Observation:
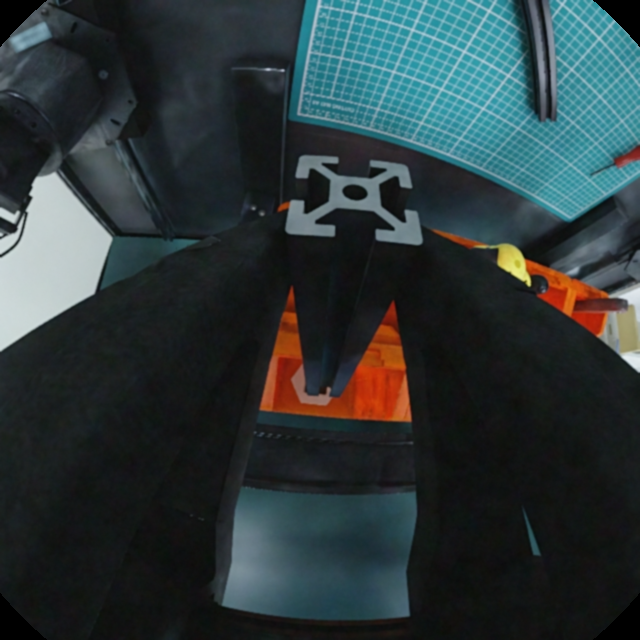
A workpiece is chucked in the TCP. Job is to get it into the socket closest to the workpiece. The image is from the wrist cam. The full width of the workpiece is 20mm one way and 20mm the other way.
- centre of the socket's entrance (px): [315, 382]
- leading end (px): [324, 380]
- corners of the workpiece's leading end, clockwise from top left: [309, 363], [342, 365], [340, 397], [306, 395]
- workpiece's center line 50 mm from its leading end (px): [328, 356]
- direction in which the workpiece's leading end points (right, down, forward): [-0.02, 0.41, 0.91]
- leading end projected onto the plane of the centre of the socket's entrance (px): [325, 385]
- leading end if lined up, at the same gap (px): [310, 375]
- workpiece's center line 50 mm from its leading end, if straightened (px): [323, 374]
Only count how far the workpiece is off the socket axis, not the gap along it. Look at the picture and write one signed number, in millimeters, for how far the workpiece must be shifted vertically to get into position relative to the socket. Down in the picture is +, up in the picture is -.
-2.9 mm
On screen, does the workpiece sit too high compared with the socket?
No
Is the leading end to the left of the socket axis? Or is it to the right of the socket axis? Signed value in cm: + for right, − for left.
+0.88
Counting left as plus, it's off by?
-8.8 mm
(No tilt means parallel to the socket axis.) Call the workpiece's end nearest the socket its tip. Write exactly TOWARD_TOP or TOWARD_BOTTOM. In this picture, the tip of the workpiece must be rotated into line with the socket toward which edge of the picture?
TOWARD_TOP
